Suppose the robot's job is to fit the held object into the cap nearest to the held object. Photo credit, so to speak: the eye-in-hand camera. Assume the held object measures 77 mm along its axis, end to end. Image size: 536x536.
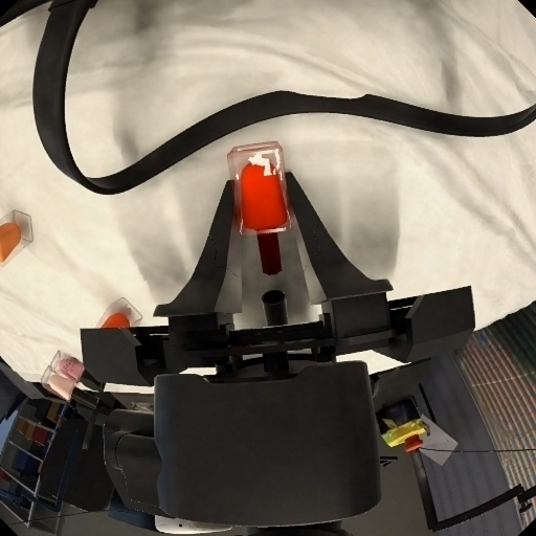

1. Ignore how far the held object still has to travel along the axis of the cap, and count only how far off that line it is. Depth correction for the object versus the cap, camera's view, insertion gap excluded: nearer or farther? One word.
farther
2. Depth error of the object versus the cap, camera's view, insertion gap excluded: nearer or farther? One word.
nearer
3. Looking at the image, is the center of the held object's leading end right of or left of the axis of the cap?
Right
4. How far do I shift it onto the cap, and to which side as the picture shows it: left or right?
1.9 mm to the left
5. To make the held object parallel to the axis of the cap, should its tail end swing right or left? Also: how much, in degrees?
0°
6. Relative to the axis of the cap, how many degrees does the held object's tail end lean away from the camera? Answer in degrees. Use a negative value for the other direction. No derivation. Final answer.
-1
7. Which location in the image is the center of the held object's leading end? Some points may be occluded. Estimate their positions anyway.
(272, 269)
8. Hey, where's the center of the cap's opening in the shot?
(273, 297)
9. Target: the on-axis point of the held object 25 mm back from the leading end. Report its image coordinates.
(267, 234)
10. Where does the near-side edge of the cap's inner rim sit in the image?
(274, 303)
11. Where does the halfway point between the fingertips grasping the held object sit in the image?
(256, 180)
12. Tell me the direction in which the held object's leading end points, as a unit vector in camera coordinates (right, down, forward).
[0.12, 0.82, 0.56]
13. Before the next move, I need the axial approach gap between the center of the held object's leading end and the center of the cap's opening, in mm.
24.5
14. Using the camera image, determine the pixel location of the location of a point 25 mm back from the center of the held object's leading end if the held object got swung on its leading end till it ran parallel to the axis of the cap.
(267, 234)
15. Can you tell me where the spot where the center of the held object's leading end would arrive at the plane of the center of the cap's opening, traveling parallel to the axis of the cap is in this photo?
(276, 298)
